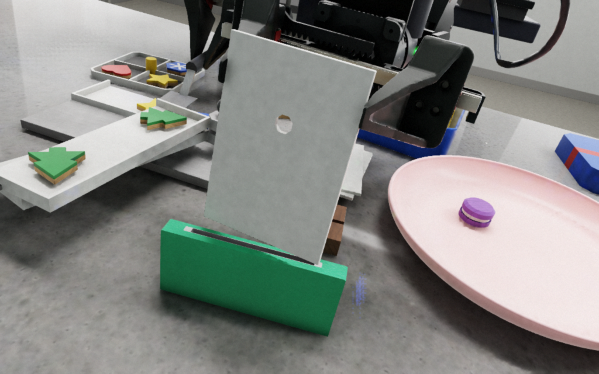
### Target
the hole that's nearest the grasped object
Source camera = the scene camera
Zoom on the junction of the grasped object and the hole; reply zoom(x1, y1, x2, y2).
zoom(80, 0, 440, 360)
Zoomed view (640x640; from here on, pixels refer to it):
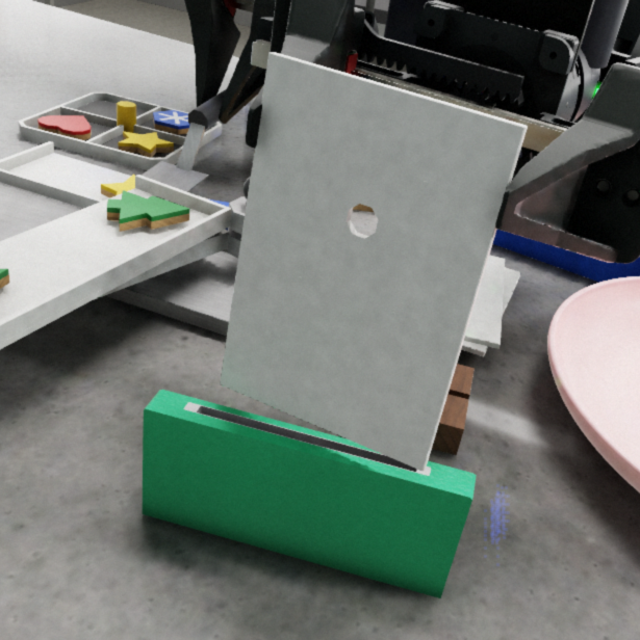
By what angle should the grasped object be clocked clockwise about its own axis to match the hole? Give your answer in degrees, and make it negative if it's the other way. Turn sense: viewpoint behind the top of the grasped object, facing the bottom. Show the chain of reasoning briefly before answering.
Across its bottom, its midline runs from [222, 383] to [423, 469]
Matched to the hole, that would run from [211, 393] to [429, 456]
So it's rolled about 12° clockwise
Answer: -12
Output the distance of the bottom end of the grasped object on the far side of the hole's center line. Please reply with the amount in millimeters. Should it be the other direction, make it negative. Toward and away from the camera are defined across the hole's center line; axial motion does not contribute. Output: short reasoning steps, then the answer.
Bottom at [319, 424], hole at [306, 438]
Gap along the axis ≈ 7.0 mm
Pushed straight in, it lands at [316, 441]
Its miss has a component of 1.9 px closer to the camera
Scale that way ≈ 2.05 px/mm
Offset = 1.9 / 2.05 = 0.9 mm
Answer: -0.9
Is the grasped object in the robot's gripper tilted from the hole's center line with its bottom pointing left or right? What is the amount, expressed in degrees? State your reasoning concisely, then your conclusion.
Bottom at [319, 424]
50 mm back along its center line: [351, 279]
If it were straight, that would be at [342, 286]
The difference has a component of 7.6 px right
At about 3.55 px/mm, that's 7.6 / 3.55 = 2.1 mm
Its top leans asin(2.1 / 50) = 2° that way, so its bottom points left
Answer: Left, 2°
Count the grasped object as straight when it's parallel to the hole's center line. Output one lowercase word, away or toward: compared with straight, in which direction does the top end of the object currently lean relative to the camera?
away
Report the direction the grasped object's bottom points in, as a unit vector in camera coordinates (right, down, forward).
[-0.22, 0.88, 0.42]
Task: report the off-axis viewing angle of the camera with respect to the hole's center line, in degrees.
50°
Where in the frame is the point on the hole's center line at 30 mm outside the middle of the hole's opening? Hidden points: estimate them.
[318, 361]
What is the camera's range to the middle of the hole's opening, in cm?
24.5 cm
